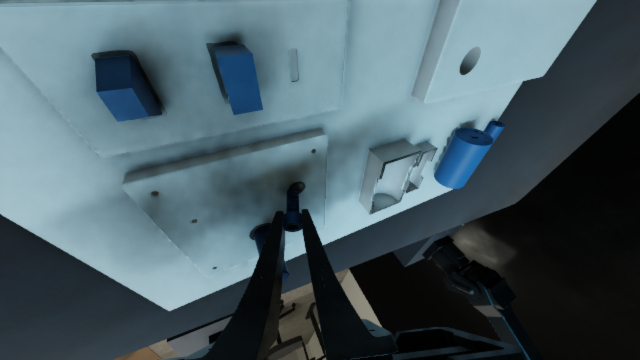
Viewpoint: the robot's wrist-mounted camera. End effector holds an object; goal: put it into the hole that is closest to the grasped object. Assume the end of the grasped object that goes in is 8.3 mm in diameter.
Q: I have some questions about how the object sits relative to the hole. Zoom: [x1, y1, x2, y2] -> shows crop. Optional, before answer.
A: [230, 160, 330, 260]
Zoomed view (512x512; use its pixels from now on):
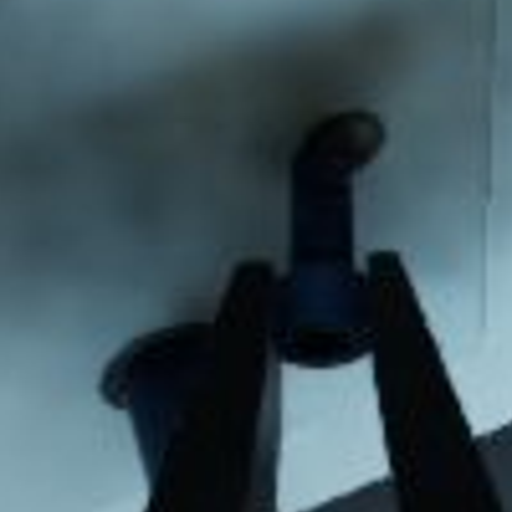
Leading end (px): (321, 160)
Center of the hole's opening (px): (344, 144)
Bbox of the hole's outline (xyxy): [314, 120, 372, 167]
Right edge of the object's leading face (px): (350, 154)
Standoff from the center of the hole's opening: 0.33 cm
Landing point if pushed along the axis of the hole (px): (313, 144)
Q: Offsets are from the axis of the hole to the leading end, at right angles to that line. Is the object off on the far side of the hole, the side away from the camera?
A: No
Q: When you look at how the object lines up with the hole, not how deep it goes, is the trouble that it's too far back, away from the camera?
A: No
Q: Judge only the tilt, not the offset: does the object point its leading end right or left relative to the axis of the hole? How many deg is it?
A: 21 deg right
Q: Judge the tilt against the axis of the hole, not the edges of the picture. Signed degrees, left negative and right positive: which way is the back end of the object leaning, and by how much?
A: -21°
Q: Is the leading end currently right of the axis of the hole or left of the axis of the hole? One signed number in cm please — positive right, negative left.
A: -0.39
